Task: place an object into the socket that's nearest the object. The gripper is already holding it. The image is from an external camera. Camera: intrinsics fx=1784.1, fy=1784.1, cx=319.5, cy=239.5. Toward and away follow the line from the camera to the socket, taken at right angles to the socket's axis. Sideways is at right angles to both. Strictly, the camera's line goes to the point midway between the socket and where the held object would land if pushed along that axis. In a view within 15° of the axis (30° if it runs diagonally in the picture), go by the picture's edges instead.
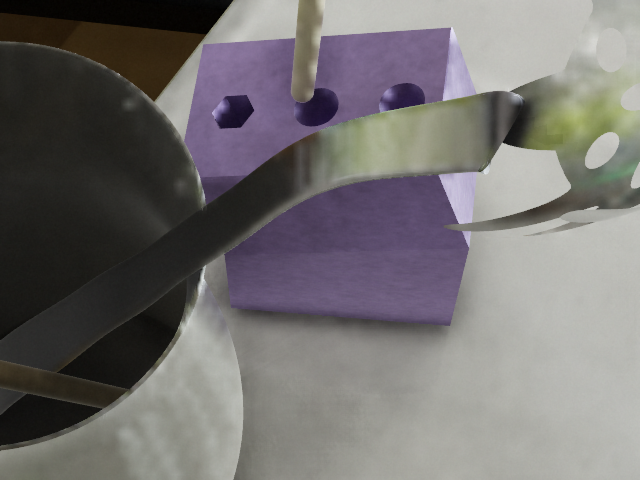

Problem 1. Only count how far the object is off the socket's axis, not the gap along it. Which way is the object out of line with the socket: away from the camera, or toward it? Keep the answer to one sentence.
It is out of line away from the camera.

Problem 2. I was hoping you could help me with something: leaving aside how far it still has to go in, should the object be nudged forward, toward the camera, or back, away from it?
forward

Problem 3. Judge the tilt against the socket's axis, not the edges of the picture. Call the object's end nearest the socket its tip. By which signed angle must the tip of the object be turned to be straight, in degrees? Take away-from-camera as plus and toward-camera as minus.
-12°

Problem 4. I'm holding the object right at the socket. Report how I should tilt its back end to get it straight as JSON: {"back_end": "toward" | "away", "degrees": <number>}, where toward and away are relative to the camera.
{"back_end": "away", "degrees": 12}

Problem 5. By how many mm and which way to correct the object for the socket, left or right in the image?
2 mm right

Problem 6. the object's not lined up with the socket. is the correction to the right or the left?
to the right
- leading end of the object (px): [302, 94]
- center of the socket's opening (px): [316, 107]
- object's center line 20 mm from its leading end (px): [306, 48]
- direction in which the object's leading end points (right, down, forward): [-0.06, 0.45, 0.89]
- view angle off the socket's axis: 39 degrees
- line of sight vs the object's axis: 31 degrees
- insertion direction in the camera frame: [0.28, 0.50, 0.82]
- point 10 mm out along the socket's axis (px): [304, 82]
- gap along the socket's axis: 0.5 cm
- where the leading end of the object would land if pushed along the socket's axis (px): [308, 107]
